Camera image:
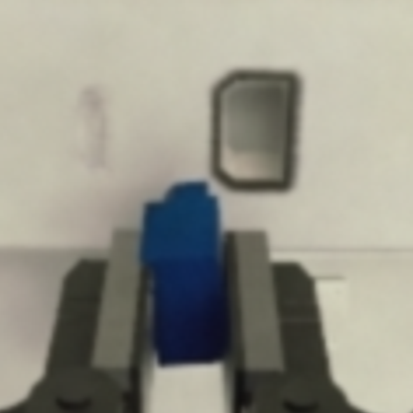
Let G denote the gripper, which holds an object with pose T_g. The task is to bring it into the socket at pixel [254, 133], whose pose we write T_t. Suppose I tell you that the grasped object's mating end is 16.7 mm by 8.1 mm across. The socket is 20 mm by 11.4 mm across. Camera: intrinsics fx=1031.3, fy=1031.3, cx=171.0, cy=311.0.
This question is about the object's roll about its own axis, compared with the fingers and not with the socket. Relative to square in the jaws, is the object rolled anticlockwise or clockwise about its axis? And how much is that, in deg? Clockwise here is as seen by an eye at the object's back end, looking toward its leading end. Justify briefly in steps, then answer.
Across its leading end, its midline runs from x=168, y=225 to x=213, y=221
Square in the fingers, that would run from x=168, y=223 to x=213, y=224
So it's rolled about 7° anticlockwise
Answer: anticlockwise, 7°
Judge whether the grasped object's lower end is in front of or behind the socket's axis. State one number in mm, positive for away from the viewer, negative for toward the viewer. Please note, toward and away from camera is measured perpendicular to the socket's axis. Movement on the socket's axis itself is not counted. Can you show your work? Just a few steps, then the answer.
Leading end at x=190, y=223, socket at x=254, y=133
Gap along the axis ≈ 7.9 mm
Pushed straight in, it lands at x=191, y=200
Its miss has a component of 65.3 px away from the viewer
Scale that way ≈ 4.98 px/mm
Offset = 65.3 / 4.98 = 13.1 mm
Answer: 13.1
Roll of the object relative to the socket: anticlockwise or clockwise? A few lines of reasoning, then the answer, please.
Across its leading end, its midline runs from x=168, y=225 to x=213, y=221
Matched to the socket, that would run from x=168, y=223 to x=213, y=223
So it's rolled about 7° anticlockwise
Answer: anticlockwise
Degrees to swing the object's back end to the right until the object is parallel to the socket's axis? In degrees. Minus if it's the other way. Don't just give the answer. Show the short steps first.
Leading end at x=190, y=223
20 mm back along its center line: x=187, y=290
If it were straight, that would be at x=188, y=289
The difference has a component of 0.9 px to the left
At about 6.25 px/mm, that's 0.9 / 6.25 = 0.1 mm
Its back end leans asin(0.1 / 20) = 0° that way
Answer: 0
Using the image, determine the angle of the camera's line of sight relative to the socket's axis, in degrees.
27°
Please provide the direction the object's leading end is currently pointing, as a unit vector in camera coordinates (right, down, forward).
[0.04, -0.61, 0.79]
